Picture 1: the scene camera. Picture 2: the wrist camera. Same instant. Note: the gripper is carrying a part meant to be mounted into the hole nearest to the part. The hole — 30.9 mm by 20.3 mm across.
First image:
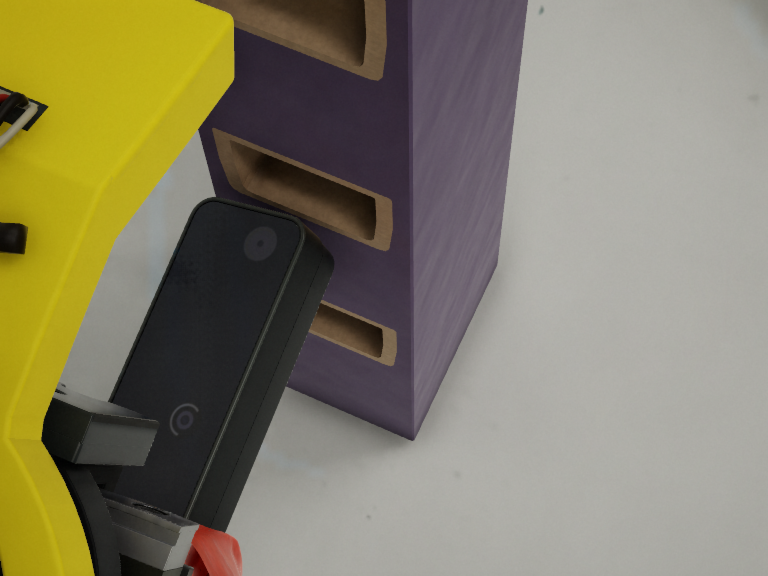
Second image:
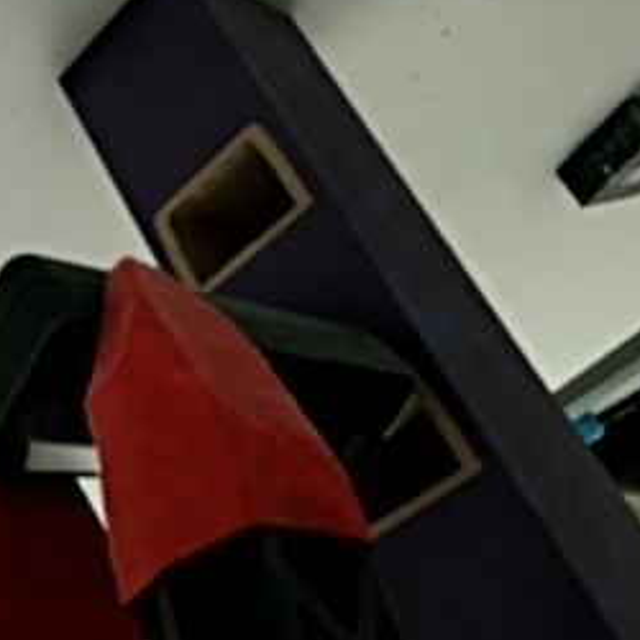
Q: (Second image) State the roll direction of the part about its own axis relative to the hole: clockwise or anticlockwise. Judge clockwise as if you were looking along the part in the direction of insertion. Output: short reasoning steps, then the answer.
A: Across its leading end, its midline runs from (328, 453) to (394, 355)
Matched to the hole, that would run from (317, 437) to (406, 370)
So it's rolled about 19° anticlockwise
Answer: Anticlockwise
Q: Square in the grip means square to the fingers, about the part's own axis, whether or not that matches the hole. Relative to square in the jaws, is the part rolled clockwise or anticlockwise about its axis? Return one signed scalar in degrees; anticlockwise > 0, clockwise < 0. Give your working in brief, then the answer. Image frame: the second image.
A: Across its leading end, its midline runs from (328, 453) to (394, 355)
Square in the fingers, that would run from (318, 438) to (406, 369)
So it's rolled about 18° anticlockwise
Answer: 18
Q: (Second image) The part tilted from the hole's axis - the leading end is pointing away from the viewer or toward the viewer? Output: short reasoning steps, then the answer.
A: If it were straight, the part would be seen about 27° from end-on
It's seen about 34° from end-on
Its tail end leans 34 - 27 = 7° away from the viewer, so its leading end points toward the viewer
Answer: Toward
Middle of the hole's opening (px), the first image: (305, 192)
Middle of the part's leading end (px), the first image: (273, 222)
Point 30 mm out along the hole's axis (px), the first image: (235, 322)
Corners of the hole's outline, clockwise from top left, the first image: (229, 139), (375, 198), (377, 244), (240, 188)
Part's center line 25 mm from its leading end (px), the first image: (225, 335)
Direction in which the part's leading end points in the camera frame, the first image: [0.37, -0.91, 0.21]
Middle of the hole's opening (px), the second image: (374, 462)
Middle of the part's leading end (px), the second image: (360, 405)
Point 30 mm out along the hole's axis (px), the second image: (298, 476)
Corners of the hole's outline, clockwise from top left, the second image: (295, 457), (406, 378), (462, 467), (343, 544)
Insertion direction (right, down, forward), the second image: [0.58, 0.06, 0.81]
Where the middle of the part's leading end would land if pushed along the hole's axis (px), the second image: (370, 404)
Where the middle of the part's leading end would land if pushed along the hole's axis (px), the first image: (282, 205)
